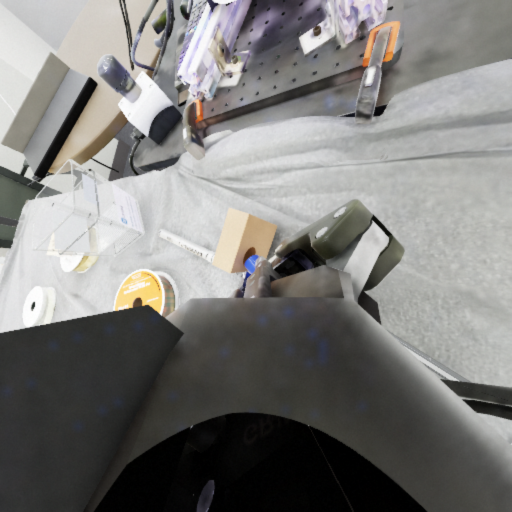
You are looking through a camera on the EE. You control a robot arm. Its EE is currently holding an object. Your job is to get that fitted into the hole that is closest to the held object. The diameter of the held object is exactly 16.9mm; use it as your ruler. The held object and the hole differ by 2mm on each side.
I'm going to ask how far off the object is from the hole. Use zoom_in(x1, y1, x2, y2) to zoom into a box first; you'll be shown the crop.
zoom_in(210, 200, 310, 300)
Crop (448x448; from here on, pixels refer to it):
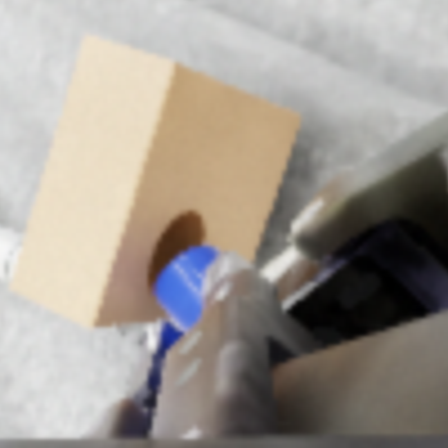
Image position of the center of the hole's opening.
[177, 256]
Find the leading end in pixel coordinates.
[187, 274]
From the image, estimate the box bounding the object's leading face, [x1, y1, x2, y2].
[153, 244, 219, 302]
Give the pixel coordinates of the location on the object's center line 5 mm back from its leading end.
[200, 290]
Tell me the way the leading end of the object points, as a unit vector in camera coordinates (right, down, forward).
[-0.56, -0.66, 0.50]
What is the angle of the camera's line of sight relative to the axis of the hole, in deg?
62°
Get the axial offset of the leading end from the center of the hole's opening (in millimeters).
5.5 mm
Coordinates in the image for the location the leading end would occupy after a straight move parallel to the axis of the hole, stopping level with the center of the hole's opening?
[166, 265]
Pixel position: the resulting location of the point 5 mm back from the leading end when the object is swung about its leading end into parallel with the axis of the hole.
[206, 282]
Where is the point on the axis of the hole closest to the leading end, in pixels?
[197, 264]
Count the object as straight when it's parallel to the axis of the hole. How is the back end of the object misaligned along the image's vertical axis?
Tilted down
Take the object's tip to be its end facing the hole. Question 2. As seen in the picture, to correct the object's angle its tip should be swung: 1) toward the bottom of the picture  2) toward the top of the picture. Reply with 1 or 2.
1
